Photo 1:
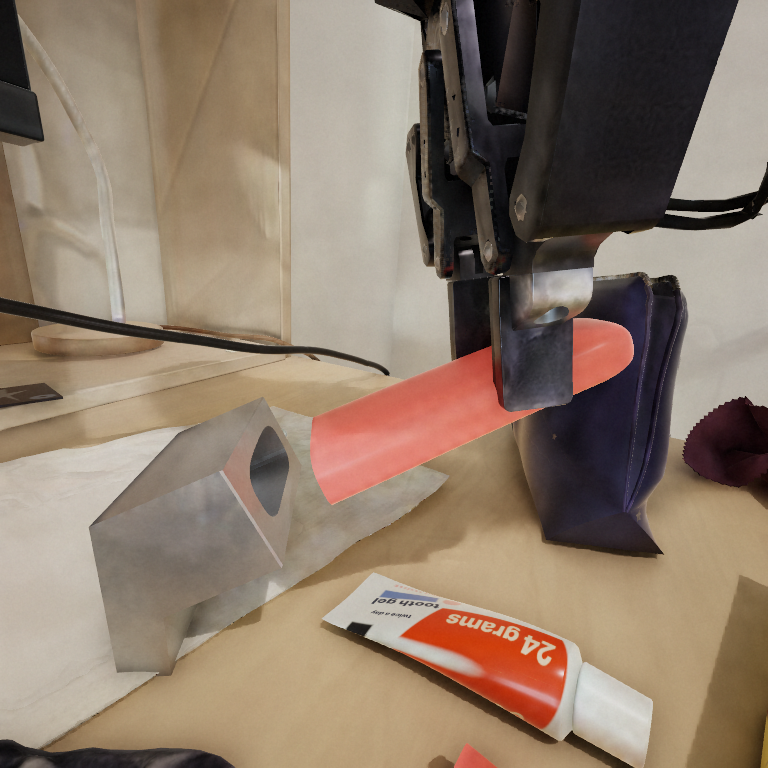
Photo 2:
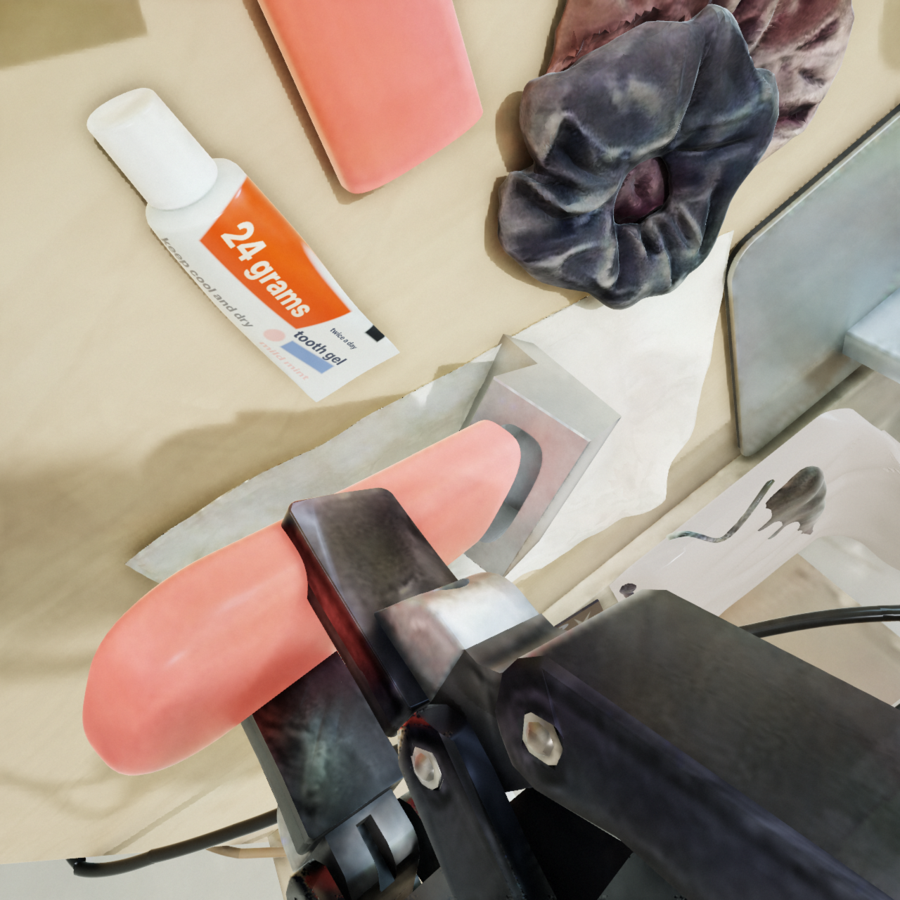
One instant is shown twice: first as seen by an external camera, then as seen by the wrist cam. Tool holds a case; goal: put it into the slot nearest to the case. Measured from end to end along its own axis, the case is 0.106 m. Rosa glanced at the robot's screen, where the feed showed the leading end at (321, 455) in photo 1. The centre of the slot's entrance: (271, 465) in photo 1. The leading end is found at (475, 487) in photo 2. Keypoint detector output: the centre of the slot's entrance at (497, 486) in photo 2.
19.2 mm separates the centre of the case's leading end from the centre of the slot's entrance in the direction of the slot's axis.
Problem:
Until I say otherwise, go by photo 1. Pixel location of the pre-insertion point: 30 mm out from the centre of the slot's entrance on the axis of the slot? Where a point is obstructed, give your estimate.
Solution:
(348, 432)
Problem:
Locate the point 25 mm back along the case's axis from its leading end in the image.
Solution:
(388, 426)
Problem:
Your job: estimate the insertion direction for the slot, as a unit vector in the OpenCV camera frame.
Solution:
[-0.92, 0.39, 0.02]
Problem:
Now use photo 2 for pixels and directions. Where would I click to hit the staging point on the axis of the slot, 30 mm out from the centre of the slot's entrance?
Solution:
(452, 517)
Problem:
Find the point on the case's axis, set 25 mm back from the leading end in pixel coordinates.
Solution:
(430, 516)
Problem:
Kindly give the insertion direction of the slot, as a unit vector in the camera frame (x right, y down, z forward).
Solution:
[0.49, -0.23, 0.84]
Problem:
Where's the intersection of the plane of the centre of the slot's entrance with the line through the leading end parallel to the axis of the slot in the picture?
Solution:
(502, 469)
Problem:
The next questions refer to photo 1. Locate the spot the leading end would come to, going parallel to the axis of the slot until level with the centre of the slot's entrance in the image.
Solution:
(270, 477)
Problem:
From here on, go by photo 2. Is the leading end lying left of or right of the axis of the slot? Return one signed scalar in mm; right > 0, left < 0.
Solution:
2
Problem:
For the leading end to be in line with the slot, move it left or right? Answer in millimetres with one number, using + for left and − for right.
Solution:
2
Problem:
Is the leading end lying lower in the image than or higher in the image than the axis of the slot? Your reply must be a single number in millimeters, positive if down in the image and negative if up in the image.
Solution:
-6
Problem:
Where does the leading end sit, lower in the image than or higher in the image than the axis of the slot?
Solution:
higher
